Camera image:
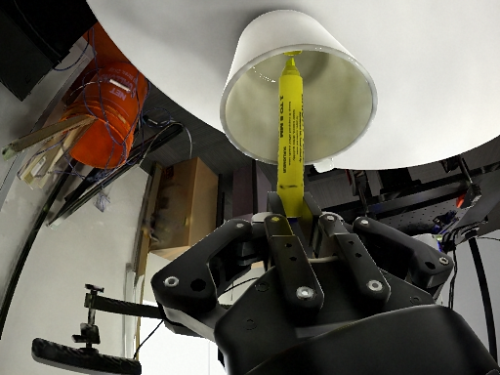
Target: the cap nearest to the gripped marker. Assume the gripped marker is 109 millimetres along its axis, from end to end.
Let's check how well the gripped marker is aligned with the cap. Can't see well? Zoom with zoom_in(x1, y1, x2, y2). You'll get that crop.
zoom_in(240, 40, 340, 140)
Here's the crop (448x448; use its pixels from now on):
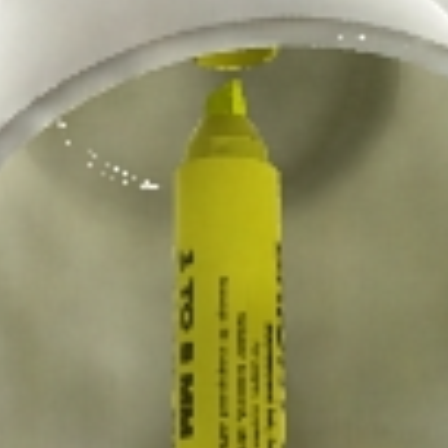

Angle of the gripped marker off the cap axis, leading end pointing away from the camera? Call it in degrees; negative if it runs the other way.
2
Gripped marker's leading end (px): (226, 81)
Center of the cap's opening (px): (227, 49)
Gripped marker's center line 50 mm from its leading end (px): (232, 389)
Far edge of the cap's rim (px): (228, 67)
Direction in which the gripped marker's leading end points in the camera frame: [0.01, -1.00, -0.08]
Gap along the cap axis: 6.7 mm
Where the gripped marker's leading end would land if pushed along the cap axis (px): (225, 43)
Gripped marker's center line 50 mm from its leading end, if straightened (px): (230, 391)
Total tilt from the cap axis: 2°
